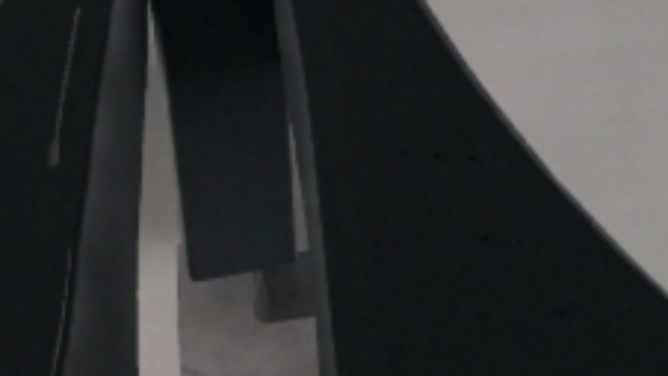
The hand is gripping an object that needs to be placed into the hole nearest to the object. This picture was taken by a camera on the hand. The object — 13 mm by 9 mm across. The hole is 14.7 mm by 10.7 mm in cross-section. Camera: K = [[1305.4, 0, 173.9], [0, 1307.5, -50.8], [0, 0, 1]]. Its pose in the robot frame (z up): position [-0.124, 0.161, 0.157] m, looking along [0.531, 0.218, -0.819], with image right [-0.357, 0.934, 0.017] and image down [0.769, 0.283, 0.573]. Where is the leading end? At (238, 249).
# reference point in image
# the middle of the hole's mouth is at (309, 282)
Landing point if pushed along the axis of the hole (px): (255, 316)
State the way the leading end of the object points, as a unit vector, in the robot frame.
[0.90, 0.44, -0.01]
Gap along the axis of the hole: 12 mm
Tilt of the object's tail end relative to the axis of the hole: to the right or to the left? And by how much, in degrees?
6 deg right
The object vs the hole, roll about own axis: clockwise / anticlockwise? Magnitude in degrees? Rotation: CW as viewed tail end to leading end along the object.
8 deg anticlockwise
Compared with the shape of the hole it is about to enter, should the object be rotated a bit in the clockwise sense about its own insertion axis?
Yes
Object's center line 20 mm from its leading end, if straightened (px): (206, 127)
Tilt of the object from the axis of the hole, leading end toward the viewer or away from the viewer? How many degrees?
1 deg away
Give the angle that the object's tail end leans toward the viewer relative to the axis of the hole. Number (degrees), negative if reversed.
1
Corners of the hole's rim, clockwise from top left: (249, 259), (361, 241), (373, 307), (255, 325)
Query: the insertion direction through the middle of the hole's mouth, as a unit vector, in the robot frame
[0.84, 0.54, 0.00]
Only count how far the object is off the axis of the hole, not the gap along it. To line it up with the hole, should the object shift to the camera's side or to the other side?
the other side
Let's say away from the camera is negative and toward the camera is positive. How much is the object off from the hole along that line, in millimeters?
+3 mm
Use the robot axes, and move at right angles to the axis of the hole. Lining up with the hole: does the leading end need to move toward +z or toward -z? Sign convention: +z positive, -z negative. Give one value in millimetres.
-4
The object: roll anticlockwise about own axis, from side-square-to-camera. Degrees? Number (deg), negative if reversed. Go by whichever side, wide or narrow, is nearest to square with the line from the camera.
8
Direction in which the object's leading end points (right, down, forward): [0.09, 0.81, 0.58]
